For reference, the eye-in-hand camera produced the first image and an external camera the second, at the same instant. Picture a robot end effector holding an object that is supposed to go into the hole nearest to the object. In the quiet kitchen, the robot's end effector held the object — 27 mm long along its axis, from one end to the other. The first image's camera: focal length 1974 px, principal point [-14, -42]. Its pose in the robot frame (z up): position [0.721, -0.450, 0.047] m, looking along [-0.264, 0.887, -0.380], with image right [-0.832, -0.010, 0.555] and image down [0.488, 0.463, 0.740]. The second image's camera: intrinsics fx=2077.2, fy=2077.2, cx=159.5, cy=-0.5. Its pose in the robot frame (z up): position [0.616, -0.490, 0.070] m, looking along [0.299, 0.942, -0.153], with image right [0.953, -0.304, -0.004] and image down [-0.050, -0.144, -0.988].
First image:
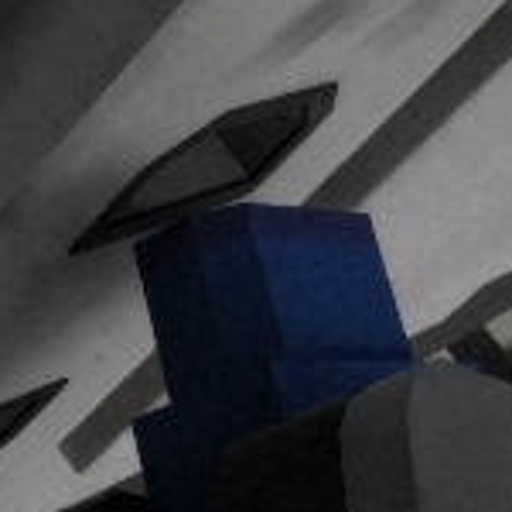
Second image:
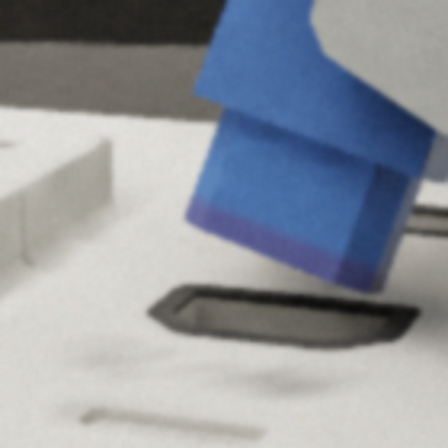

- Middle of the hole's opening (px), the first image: [220, 163]
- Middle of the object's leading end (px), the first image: [265, 229]
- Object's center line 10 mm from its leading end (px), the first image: [304, 376]
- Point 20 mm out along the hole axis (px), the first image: [408, 409]
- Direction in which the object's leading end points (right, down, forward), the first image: [-0.20, -0.89, 0.42]
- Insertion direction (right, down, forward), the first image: [-0.55, -0.74, 0.38]
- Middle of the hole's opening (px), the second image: [278, 317]
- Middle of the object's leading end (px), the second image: [277, 257]
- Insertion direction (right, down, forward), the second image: [0.00, 0.99, 0.15]
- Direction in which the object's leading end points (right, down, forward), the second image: [-0.35, 0.94, -0.01]
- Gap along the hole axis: 5.3 mm
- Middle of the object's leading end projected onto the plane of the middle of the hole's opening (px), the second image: [277, 315]
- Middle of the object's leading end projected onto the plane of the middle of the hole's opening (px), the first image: [217, 167]

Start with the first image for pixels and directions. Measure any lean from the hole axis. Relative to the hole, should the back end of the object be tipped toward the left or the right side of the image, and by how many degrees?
Toward the right side, 22 degrees

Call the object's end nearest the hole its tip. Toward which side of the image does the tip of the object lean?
Right
